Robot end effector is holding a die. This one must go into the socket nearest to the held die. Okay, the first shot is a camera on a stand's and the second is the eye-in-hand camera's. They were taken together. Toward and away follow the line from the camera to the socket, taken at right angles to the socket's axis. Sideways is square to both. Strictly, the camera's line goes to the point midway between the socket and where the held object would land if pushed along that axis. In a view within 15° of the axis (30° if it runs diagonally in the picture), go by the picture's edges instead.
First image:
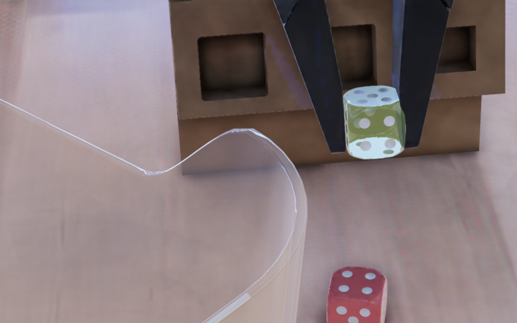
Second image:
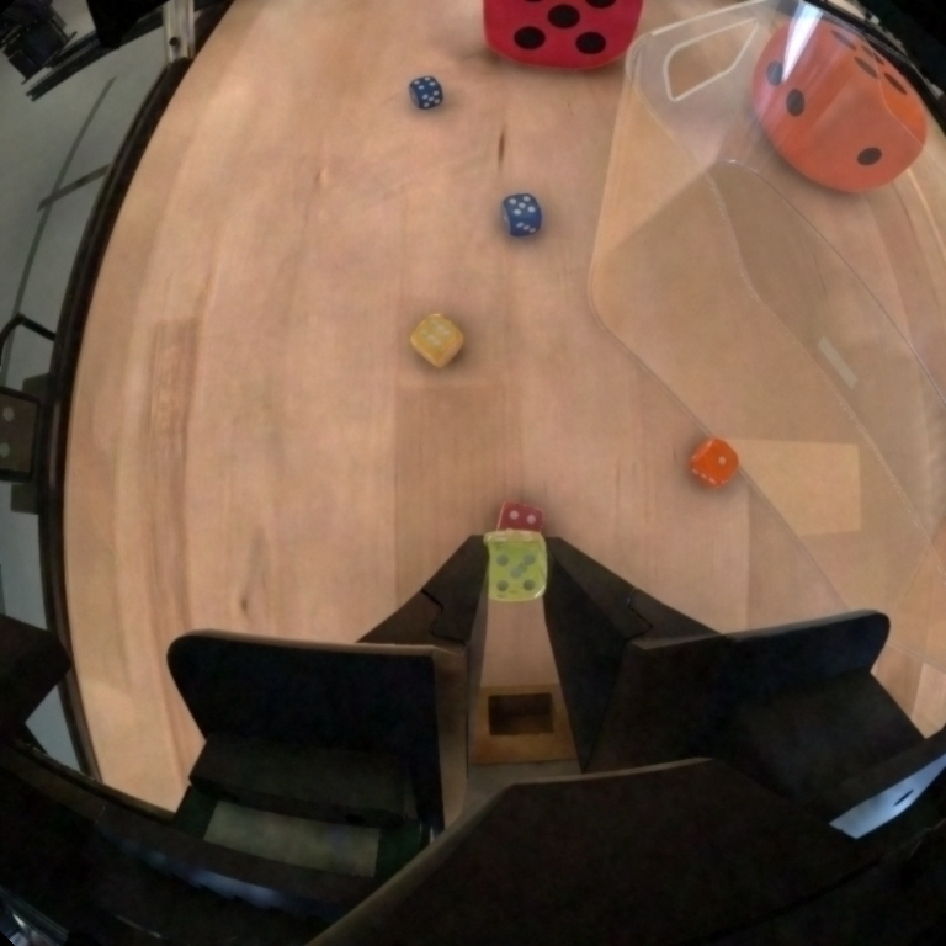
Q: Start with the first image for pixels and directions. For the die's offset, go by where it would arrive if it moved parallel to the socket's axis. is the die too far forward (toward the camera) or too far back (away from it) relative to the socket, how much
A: too far back, 3 mm
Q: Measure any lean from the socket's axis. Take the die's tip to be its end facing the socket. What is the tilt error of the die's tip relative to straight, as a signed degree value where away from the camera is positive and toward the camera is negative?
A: -3°
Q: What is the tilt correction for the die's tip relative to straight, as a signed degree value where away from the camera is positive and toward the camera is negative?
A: +3°
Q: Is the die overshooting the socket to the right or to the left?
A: right
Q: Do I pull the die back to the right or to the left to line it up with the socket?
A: left
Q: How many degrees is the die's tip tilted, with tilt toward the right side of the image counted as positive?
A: 2°
